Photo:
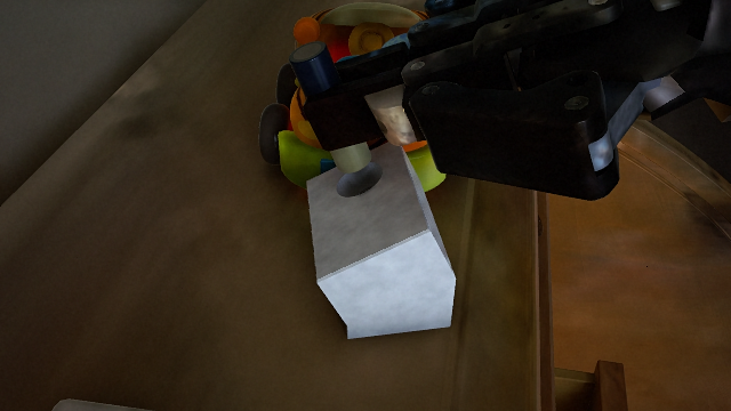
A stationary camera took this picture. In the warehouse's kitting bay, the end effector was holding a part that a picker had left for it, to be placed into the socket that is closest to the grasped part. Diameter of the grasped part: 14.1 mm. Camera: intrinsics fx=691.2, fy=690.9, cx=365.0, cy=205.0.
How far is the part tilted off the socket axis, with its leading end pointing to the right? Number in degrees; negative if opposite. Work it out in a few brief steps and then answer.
Leading end at [355, 164]
50 mm back along its center line: [307, 52]
If it were straight, that would be at [293, 56]
The difference has a component of 14.2 px to the right
At about 2.9 px/mm, that's 14.2 / 2.9 = 4.9 mm
Its back end leans asin(4.9 / 50) = 6° that way, so its leading end points to the left
=> -6
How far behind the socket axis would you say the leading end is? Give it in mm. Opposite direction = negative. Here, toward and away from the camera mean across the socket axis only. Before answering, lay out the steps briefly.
Leading end at [355, 164], socket at [359, 179]
Gap along the axis ≈ 2.5 mm
Pushed straight in, it lands at [358, 169]
Its miss has a component of 9.2 px away from the viewer
Scale that way ≈ 1.33 px/mm
Offset = 9.2 / 1.33 = 6.9 mm
=> 6.9
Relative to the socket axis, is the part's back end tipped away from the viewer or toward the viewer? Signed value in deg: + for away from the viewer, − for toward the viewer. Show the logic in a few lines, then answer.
If it were straight, the part would be seen about 60° from end-on
It's seen about 57° from end-on
Its back end leans 60 - 57 = 3° toward the viewer, so its leading end points away from the viewer
=> -3
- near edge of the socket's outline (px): [366, 191]
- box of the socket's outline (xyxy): [336, 162, 383, 197]
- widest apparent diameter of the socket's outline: 52 px
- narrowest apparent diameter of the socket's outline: 27 px
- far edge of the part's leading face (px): [350, 156]
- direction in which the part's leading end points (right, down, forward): [0.32, 0.73, 0.60]
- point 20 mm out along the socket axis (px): [335, 138]
